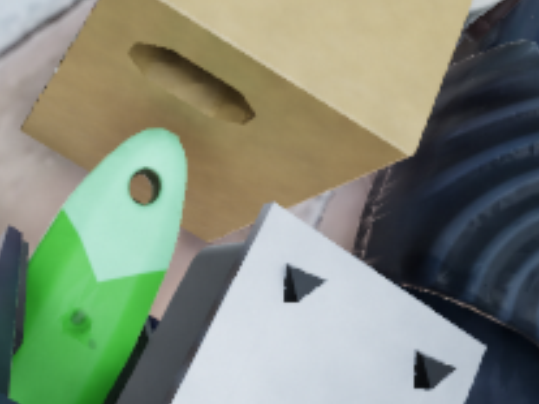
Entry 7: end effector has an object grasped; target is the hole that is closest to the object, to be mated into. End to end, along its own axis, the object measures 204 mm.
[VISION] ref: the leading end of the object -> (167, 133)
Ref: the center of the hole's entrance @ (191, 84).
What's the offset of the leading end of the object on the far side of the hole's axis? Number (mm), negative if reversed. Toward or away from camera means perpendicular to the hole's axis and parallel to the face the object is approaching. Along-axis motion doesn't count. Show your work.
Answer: Leading end at (167, 133), hole at (191, 84)
Gap along the axis ≈ 4.8 mm
Pushed straight in, it lands at (176, 116)
Its miss has a component of 35.1 px farther from the camera
Scale that way ≈ 2.04 px/mm
Offset = 35.1 / 2.04 = 17.2 mm
Answer: 17.2

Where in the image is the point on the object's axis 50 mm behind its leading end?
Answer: (65, 330)

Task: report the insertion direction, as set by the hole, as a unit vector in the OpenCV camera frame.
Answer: [0.45, -0.81, 0.37]

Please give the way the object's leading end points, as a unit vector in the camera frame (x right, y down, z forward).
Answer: [0.45, -0.82, 0.37]

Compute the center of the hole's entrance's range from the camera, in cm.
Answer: 17.9 cm

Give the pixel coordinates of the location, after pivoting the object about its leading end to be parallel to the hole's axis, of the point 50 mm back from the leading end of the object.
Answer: (65, 330)

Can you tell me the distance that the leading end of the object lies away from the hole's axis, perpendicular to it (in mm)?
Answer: 17.2 mm
